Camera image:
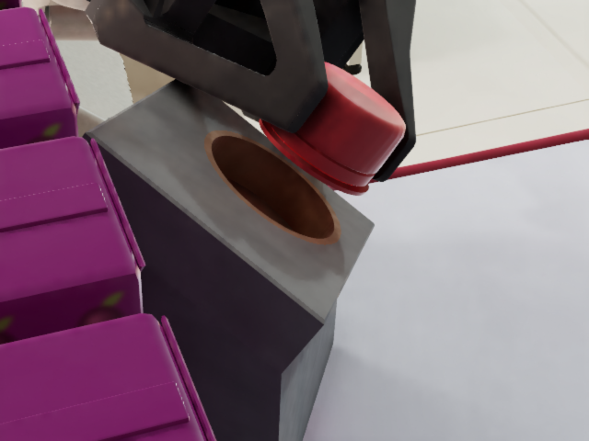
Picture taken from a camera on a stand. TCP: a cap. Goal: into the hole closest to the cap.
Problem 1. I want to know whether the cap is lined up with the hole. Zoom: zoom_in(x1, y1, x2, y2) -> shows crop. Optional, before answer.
zoom_in(150, 0, 440, 290)
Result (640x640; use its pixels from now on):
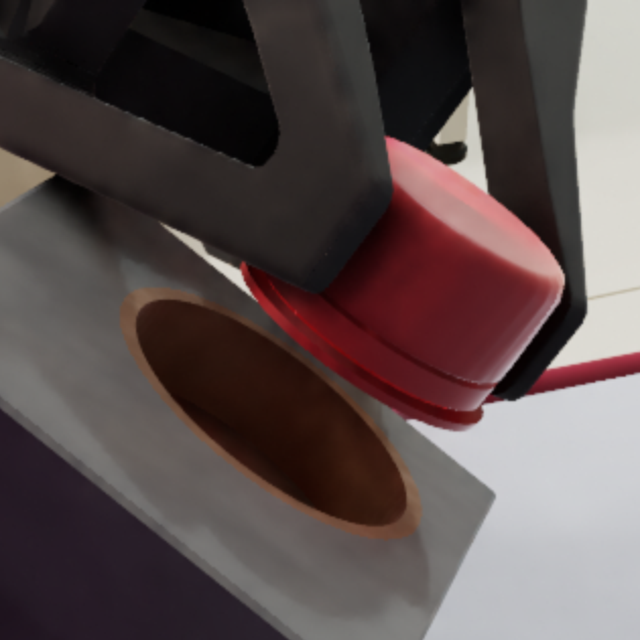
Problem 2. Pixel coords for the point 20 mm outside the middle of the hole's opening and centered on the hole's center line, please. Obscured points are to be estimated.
(376,281)
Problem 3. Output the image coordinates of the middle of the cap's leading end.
(357,345)
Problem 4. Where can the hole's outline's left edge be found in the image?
(143,306)
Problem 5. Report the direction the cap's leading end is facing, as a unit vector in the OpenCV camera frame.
[-0.56, 0.77, 0.31]
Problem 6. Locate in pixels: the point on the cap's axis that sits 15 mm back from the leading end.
(432,241)
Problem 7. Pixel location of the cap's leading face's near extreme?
(332,376)
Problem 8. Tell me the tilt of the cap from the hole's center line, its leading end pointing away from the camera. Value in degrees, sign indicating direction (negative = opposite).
-3
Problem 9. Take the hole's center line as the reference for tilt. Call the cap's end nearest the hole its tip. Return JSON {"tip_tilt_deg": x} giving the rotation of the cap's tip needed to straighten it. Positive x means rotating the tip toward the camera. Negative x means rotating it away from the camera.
{"tip_tilt_deg": -3}
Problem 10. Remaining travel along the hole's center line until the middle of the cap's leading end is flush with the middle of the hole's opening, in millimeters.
12.6 mm
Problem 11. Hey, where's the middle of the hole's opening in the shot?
(273,410)
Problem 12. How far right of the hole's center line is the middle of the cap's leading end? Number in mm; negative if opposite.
2.8
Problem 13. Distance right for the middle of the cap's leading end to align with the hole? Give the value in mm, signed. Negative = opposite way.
-2.8
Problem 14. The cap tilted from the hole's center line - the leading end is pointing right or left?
right
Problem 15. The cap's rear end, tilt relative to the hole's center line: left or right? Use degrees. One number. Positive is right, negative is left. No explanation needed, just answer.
-3
